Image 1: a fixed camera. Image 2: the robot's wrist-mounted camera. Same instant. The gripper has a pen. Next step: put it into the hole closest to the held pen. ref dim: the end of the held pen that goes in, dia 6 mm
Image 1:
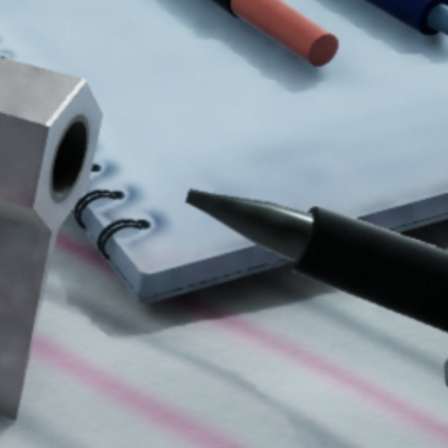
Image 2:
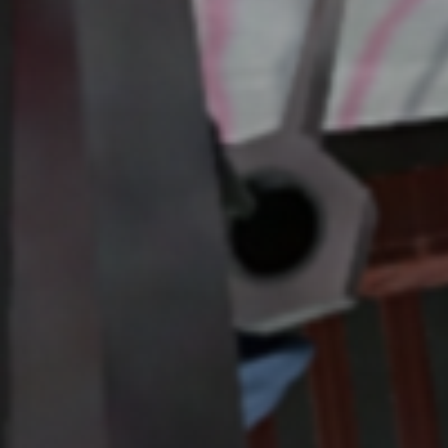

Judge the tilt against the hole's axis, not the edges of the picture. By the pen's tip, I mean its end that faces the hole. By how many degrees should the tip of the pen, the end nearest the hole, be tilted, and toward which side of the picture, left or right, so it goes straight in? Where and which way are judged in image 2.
15° to the left
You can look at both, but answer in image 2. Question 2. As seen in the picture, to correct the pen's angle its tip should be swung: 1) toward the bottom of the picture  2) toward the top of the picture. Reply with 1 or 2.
2
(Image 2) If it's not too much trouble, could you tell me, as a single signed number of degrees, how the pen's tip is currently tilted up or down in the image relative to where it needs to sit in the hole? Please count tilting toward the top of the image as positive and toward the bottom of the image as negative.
-13°
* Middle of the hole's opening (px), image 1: x=69, y=158
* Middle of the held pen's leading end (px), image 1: x=187, y=195
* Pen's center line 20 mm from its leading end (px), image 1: x=331, y=248
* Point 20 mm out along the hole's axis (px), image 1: x=204, y=198
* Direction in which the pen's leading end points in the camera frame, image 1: [-0.93, -0.34, 0.12]
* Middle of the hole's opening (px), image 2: x=267, y=226
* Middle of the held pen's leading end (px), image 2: x=245, y=207
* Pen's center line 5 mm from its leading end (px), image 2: x=225, y=192
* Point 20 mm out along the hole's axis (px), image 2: x=242, y=208
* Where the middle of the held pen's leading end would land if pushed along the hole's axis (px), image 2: x=266, y=223
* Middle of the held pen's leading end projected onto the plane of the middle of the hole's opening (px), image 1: x=69, y=160
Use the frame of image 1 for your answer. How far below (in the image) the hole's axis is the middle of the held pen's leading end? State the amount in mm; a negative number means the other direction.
0
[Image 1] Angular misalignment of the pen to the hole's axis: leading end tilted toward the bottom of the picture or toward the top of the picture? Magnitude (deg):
4° up
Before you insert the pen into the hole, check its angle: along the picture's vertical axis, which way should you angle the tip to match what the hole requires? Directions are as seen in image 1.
Down
